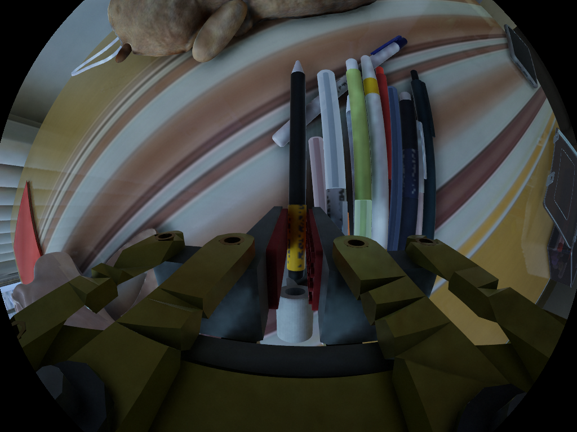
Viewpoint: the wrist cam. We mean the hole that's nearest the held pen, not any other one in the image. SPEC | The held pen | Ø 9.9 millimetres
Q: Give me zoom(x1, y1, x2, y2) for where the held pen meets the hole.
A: zoom(250, 200, 360, 310)
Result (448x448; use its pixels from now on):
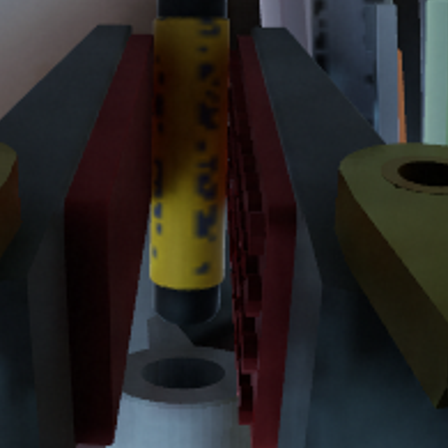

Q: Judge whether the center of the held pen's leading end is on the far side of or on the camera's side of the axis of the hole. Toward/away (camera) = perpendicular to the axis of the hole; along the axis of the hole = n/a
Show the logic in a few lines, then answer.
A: Leading end at (186, 316), hole at (183, 372)
Gap along the axis ≈ 4.7 mm
Pushed straight in, it lands at (185, 348)
Its miss has a component of 24.5 px away from the camera
Scale that way ≈ 2.74 px/mm
Offset = 24.5 / 2.74 = 8.9 mm
So: Far side

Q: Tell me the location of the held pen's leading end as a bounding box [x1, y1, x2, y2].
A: [153, 306, 218, 327]

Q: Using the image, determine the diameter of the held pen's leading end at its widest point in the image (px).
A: 66 px

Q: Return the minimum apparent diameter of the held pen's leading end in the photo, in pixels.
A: 22 px

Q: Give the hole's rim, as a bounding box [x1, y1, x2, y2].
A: [140, 357, 225, 389]

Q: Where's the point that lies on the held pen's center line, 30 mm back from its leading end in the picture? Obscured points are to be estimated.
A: (190, 98)

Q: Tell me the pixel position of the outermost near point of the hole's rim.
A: (182, 389)

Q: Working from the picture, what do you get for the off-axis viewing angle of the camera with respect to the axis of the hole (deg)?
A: 67°

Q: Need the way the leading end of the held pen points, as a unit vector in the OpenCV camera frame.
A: [-0.01, 1.00, 0.04]

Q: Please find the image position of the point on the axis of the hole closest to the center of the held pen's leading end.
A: (183, 338)

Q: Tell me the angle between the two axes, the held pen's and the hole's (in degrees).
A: 1°
